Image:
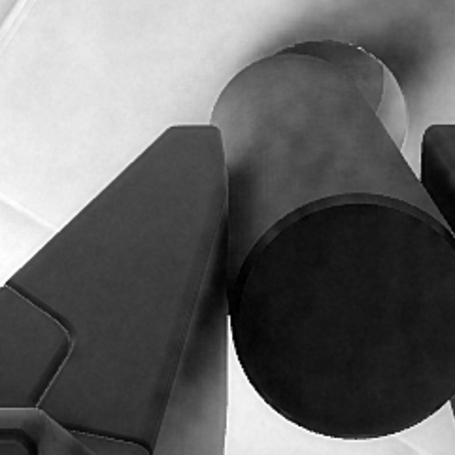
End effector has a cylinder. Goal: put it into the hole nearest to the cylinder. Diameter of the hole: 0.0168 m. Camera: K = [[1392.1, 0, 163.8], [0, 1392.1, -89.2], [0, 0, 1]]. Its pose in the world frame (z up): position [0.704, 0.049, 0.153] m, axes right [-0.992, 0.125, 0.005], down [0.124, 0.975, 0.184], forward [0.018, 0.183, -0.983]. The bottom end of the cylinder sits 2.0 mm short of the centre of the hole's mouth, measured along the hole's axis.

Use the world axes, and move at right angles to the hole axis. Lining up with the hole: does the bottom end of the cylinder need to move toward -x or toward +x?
-x

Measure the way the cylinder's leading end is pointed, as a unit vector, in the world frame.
[0.00, 0.10, -0.99]

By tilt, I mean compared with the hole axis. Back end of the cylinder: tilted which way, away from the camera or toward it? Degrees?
Toward the camera, 6°

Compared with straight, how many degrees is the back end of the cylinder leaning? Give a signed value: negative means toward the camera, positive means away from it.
-6°

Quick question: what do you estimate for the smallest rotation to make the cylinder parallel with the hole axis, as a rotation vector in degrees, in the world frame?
[-6, 0, 0]

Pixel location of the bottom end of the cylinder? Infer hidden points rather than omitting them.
(290,133)

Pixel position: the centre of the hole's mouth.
(321,122)

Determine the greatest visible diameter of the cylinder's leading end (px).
164 px

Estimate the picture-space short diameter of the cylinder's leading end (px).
160 px

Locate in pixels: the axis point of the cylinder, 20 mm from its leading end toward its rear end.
(311,190)

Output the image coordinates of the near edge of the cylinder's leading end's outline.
(266,56)

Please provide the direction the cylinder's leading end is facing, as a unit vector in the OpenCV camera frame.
[0.00, -0.08, 1.00]

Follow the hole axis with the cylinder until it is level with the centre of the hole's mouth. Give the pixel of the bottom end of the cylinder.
(288,126)
